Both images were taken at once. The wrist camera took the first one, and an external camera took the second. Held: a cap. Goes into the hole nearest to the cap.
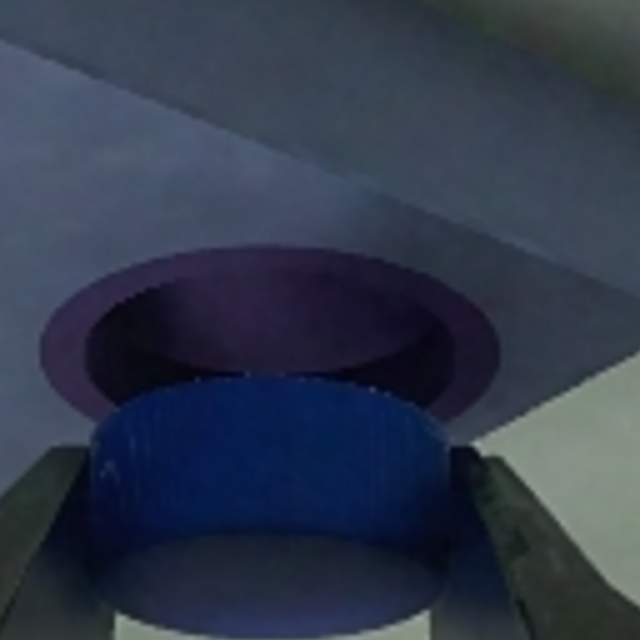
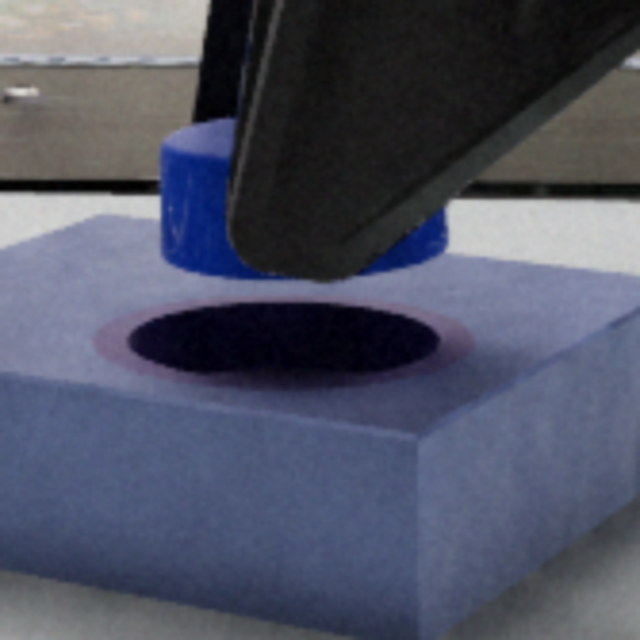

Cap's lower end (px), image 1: (272, 451)
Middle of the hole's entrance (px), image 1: (271, 364)
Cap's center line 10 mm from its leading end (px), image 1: (269, 564)
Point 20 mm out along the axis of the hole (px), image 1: (268, 577)
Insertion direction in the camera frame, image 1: [-0.02, -0.85, 0.52]
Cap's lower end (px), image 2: (305, 248)
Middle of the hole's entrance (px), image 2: (283, 338)
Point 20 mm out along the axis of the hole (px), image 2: (281, 151)
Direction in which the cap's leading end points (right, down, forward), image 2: [0.05, 1.00, 0.02]
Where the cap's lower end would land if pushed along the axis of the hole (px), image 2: (306, 338)
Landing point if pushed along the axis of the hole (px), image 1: (273, 352)

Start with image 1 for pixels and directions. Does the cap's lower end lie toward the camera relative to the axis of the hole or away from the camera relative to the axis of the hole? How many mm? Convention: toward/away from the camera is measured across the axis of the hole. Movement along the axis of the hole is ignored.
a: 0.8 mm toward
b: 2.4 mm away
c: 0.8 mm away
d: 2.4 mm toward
d

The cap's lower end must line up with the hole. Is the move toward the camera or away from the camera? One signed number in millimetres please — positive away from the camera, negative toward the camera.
2.4

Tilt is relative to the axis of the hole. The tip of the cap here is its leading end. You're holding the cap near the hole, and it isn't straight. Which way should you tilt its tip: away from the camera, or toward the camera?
away

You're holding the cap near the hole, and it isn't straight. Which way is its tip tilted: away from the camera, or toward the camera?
toward

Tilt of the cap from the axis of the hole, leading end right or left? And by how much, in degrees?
Right, 1°

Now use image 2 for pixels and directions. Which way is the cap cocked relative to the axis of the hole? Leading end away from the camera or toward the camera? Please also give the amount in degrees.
0°
